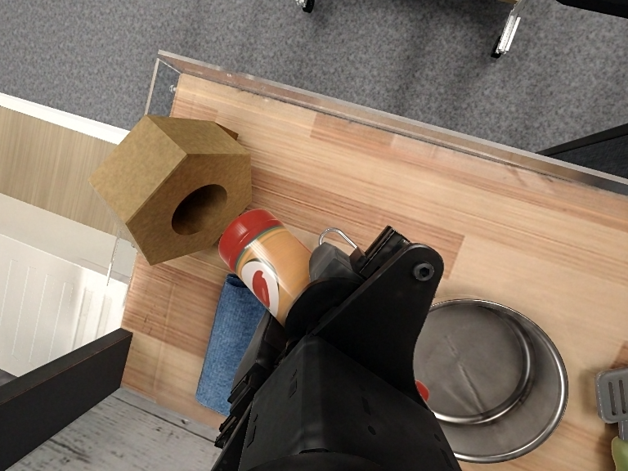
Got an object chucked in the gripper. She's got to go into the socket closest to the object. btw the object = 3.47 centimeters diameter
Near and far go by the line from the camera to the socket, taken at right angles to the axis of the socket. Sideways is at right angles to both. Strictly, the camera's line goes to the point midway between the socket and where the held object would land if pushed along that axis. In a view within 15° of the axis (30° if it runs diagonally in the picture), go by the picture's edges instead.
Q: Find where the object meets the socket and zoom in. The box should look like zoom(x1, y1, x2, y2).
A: zoom(120, 100, 340, 320)
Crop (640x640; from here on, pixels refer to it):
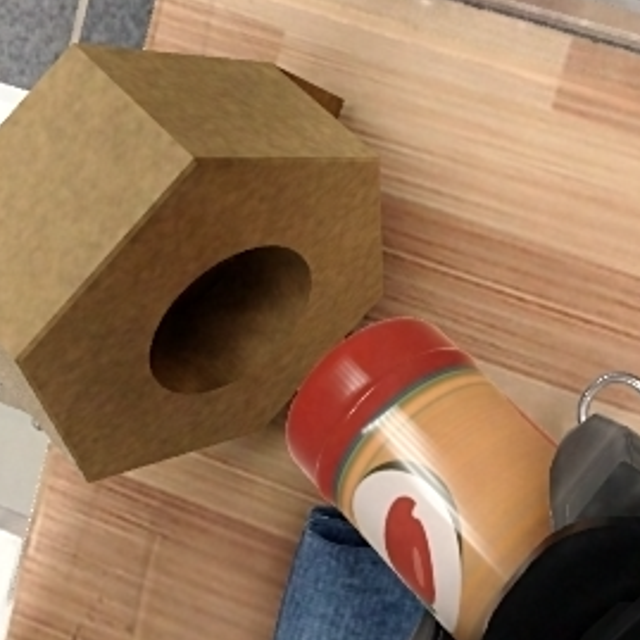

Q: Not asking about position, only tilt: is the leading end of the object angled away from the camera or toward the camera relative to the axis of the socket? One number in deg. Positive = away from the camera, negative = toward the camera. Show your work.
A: If it were straight, the object would be seen about 64° from end-on
It's seen about 59° from end-on
Its rear end leans 64 - 59 = 5° toward the camera, so its leading end points away from the camera
=> 5

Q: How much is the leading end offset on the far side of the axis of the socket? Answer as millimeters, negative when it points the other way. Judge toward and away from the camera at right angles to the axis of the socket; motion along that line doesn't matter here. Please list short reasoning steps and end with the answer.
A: Leading end at (359, 385), socket at (235, 322)
Gap along the axis ≈ 32.7 mm
Pushed straight in, it lands at (245, 273)
Its miss has a component of 29.1 px toward the camera
Scale that way ≈ 3.08 px/mm
Offset = 29.1 / 3.08 = 9.4 mm
=> -9.4

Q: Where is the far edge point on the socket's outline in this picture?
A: (271, 355)

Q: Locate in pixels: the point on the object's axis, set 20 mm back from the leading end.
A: (430, 458)

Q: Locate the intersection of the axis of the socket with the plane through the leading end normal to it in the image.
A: (343, 431)
